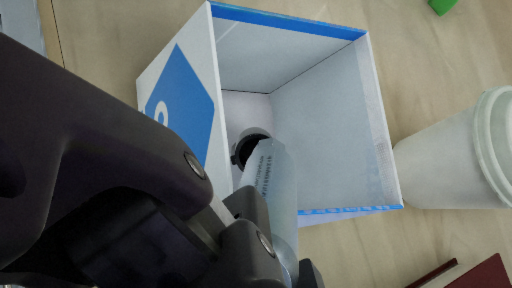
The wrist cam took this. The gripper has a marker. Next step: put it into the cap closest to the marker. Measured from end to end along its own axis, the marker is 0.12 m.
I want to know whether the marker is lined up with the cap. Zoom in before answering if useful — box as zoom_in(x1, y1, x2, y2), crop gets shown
zoom_in(220, 80, 330, 190)
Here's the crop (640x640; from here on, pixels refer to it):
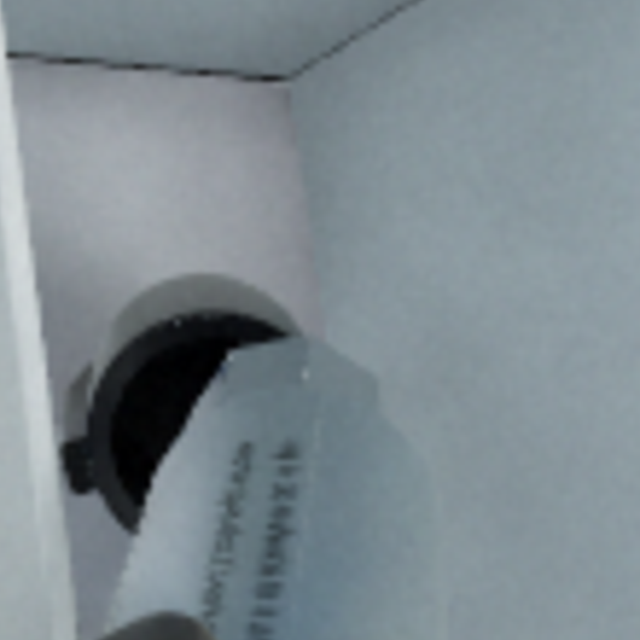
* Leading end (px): (291, 433)
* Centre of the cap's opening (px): (213, 438)
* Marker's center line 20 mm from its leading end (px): (279, 503)
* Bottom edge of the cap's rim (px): (213, 540)
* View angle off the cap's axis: 10 deg
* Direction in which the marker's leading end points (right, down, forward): [0.07, -0.23, 0.97]
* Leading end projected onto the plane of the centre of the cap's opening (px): (277, 392)
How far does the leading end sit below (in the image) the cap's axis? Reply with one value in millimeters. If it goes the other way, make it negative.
-4.1
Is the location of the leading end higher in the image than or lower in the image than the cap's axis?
Higher
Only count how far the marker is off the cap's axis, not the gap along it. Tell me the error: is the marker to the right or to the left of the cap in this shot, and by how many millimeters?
To the right, 5.6 millimeters
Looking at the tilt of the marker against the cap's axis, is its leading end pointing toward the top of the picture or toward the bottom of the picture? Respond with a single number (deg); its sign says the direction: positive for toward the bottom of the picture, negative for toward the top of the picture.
-5
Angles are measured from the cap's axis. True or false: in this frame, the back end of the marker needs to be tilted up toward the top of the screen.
True
